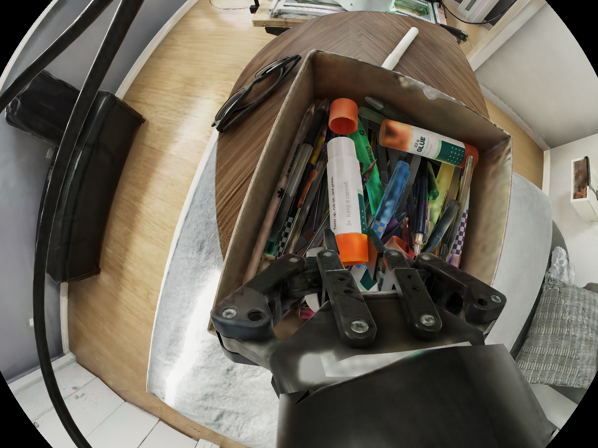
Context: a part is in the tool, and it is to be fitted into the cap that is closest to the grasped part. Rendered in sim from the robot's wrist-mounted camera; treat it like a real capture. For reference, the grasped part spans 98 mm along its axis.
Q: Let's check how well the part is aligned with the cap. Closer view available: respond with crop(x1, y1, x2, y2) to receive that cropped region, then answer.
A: crop(270, 100, 460, 290)
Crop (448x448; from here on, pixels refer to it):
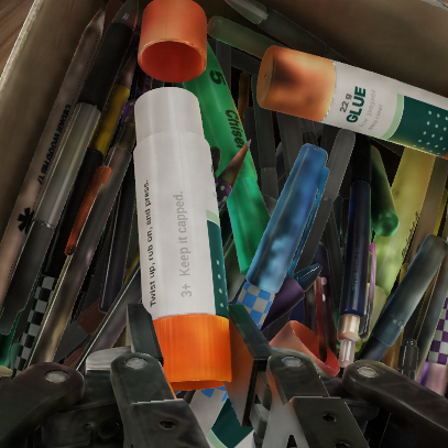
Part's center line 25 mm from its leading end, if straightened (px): (161, 166)
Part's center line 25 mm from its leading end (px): (173, 166)
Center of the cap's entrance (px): (172, 62)

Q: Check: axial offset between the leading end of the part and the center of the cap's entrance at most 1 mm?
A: No
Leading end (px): (166, 106)

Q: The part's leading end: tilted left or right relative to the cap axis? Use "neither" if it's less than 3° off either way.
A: Left
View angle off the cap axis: 49°
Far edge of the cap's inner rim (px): (170, 81)

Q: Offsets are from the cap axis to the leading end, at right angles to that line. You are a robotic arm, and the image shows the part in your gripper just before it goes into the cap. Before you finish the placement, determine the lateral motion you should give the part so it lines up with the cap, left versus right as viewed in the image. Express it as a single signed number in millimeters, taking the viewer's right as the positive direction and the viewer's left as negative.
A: +1 mm

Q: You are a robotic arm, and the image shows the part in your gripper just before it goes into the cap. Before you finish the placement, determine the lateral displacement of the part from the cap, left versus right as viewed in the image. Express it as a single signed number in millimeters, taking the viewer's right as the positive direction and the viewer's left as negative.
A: -1 mm
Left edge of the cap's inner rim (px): (140, 59)
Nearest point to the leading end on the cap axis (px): (168, 106)
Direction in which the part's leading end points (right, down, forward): [-0.01, -0.96, 0.29]
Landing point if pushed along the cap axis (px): (169, 62)
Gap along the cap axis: 22 mm
